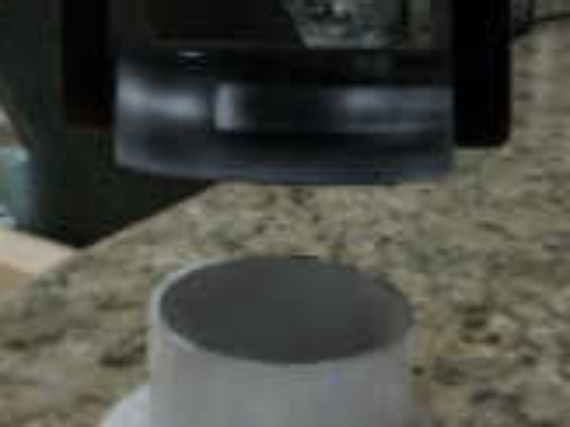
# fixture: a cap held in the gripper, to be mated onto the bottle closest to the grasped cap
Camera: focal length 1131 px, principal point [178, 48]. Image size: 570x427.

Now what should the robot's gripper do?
Swing the cap's top 12 degrees towards the camera, pivoting on its lower end. Move the cap 3.6 mm towards the camera. Then guide it straight on.
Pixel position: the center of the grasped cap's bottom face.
[283, 164]
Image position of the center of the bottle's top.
[280, 304]
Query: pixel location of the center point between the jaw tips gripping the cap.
[286, 124]
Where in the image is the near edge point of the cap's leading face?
[283, 186]
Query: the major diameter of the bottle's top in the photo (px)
267 px
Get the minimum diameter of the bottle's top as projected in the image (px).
116 px
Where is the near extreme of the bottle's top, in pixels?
[278, 370]
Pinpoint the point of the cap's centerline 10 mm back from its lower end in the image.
[285, 81]
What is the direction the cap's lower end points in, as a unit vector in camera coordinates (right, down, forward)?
[-0.02, 1.00, 0.01]
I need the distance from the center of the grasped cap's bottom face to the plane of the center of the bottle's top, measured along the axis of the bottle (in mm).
16.4 mm
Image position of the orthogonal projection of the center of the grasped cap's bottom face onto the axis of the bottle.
[282, 174]
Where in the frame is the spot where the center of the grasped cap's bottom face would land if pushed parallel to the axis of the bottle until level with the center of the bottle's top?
[280, 292]
